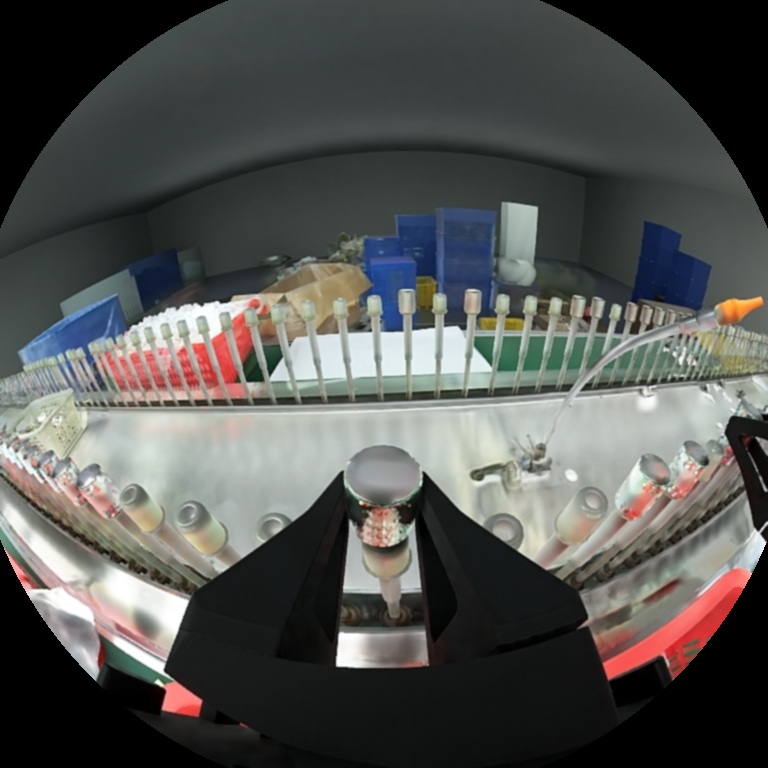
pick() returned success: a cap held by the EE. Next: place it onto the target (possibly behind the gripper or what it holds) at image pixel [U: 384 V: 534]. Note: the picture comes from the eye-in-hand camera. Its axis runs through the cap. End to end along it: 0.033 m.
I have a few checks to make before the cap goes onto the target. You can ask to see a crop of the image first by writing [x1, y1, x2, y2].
[280, 430, 440, 590]
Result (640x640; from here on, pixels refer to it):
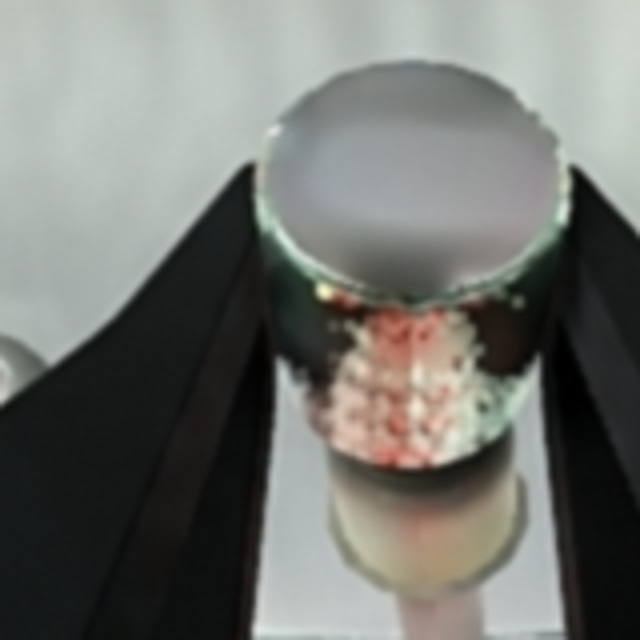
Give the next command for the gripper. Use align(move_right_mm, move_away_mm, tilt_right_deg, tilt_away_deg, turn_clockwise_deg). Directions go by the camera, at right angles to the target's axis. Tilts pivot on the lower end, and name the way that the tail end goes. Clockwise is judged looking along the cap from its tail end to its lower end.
align(0.1, -4.8, -4, 1, 0)
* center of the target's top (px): (416, 418)
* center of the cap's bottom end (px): (407, 354)
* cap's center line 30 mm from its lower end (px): (412, 185)
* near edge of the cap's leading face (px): (421, 467)
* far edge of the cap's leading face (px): (396, 251)
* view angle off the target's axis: 25 degrees
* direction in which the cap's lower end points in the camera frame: [-0.02, 0.81, 0.58]
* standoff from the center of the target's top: 5.6 mm
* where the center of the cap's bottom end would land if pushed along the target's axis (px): (410, 378)
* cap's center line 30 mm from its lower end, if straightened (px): (387, 181)
